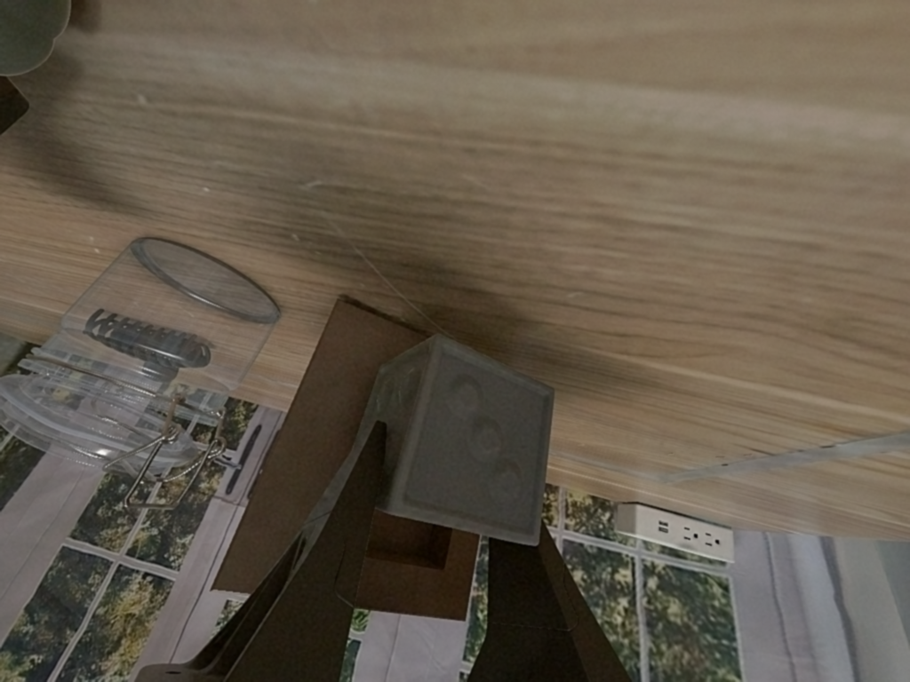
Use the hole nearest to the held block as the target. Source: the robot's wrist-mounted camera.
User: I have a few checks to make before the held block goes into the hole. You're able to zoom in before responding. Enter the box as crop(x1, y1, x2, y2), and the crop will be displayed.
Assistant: crop(190, 270, 590, 670)
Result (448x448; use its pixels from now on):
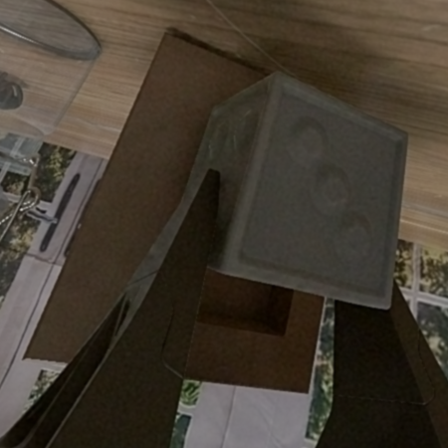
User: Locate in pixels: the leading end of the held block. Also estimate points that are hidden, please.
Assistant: (253, 191)
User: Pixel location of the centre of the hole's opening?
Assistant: (241, 249)
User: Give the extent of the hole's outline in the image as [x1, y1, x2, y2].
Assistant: [149, 164, 312, 337]
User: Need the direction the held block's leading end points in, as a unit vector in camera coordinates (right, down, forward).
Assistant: [-0.52, 0.25, 0.82]
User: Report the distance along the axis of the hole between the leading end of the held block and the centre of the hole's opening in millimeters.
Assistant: 13.6 mm
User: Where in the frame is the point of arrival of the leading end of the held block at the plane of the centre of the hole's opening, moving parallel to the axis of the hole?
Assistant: (242, 192)
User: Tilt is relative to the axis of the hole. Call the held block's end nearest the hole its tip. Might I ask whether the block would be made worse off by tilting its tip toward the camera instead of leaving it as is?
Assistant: Yes
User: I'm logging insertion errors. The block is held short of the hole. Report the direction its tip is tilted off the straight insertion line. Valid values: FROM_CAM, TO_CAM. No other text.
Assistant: TO_CAM
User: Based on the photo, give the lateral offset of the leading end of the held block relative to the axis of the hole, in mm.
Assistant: 22.7
